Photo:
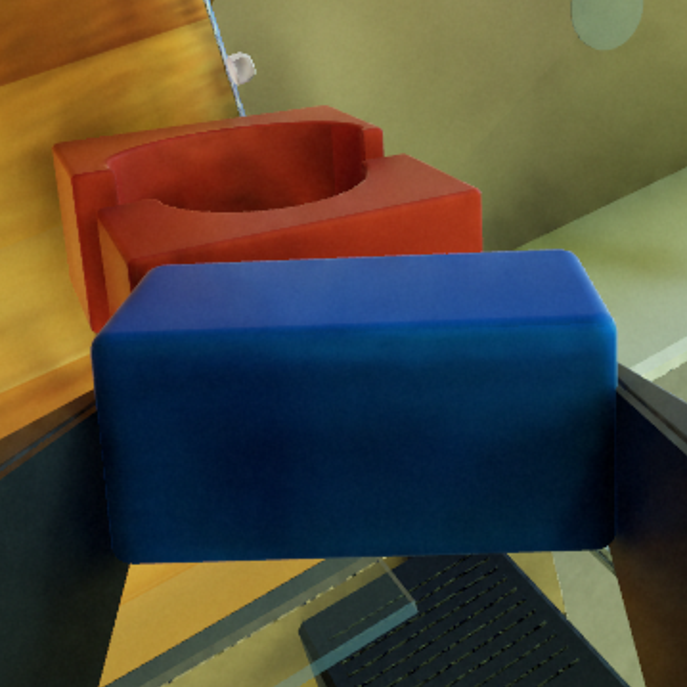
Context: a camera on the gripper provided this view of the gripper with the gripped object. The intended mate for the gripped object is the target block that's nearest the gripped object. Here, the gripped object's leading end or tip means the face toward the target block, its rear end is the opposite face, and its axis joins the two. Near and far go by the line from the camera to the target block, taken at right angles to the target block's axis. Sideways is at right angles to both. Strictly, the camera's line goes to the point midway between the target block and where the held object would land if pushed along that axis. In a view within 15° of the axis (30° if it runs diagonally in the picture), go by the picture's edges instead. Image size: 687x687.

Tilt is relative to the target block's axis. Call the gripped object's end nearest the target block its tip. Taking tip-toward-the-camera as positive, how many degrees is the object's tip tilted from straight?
-19 degrees

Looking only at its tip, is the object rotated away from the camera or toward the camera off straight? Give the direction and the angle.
Away from the camera, 19°

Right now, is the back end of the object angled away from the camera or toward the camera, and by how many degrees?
Toward the camera, 19 degrees

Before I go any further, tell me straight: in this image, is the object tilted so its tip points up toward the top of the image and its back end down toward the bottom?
Yes

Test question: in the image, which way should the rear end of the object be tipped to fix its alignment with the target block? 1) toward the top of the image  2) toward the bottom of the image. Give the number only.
1

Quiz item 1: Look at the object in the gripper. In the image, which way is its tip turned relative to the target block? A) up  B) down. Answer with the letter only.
A

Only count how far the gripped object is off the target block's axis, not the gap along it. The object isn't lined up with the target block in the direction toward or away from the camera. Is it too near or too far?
Too near

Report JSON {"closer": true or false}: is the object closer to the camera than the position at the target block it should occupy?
{"closer": true}
